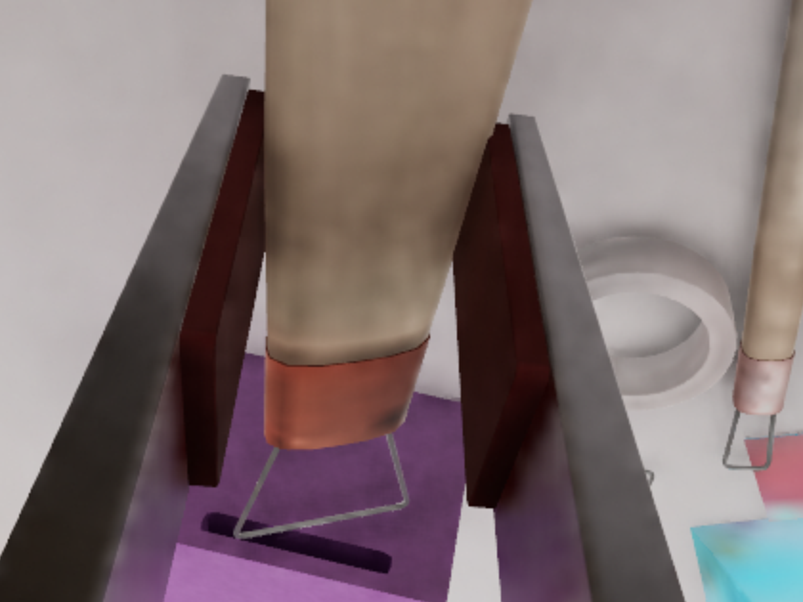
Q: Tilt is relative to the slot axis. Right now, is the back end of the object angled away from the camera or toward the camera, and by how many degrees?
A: Toward the camera, 9 degrees
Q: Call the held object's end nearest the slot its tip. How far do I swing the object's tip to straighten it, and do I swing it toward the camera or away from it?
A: 9°, toward the camera
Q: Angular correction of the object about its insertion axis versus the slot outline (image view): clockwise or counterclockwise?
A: clockwise
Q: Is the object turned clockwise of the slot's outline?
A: No.
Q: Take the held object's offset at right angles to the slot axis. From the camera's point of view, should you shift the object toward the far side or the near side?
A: The near side
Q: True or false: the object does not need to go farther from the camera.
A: True
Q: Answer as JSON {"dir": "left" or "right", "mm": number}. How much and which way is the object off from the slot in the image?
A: {"dir": "right", "mm": 5.6}
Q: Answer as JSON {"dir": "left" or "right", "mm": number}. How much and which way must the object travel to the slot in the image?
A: {"dir": "left", "mm": 5.6}
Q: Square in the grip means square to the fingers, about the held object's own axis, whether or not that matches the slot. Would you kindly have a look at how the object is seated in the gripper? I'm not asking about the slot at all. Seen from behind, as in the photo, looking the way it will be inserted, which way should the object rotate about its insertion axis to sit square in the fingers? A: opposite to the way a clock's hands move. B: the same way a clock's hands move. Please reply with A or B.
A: B
